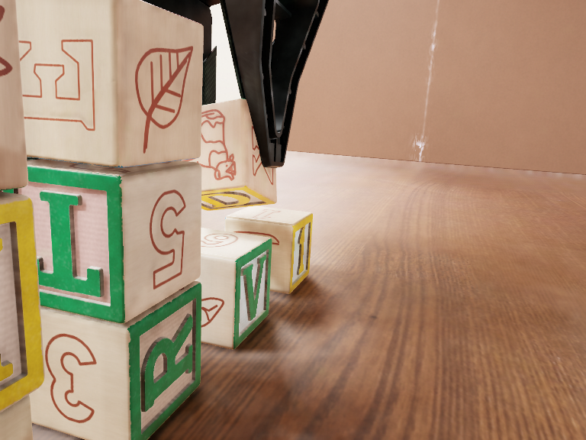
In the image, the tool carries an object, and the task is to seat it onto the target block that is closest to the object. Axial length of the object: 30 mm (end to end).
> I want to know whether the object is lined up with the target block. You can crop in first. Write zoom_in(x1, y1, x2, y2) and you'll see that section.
zoom_in(120, 90, 350, 320)
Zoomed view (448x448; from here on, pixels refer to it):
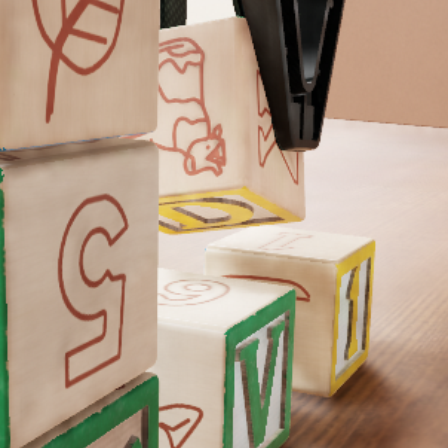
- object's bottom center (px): (204, 214)
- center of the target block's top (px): (185, 293)
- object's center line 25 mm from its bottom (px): (202, 83)
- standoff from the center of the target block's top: 11.6 mm
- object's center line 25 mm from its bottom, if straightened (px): (207, 74)
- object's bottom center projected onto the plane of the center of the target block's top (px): (202, 276)

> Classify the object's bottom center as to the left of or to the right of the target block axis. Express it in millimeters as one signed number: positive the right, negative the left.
2.9

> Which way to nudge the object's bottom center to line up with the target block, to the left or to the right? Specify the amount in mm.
left, 2.9 mm

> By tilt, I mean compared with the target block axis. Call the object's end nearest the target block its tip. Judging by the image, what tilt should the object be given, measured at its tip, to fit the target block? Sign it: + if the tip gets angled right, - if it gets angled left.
-2°

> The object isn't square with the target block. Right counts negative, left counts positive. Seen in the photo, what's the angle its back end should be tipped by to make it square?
-2°

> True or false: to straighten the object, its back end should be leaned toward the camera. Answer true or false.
true

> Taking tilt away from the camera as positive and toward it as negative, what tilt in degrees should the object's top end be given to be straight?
-23°

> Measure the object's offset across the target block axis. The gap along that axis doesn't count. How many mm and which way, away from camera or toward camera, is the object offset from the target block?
11.8 mm away from the camera.

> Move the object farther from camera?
No
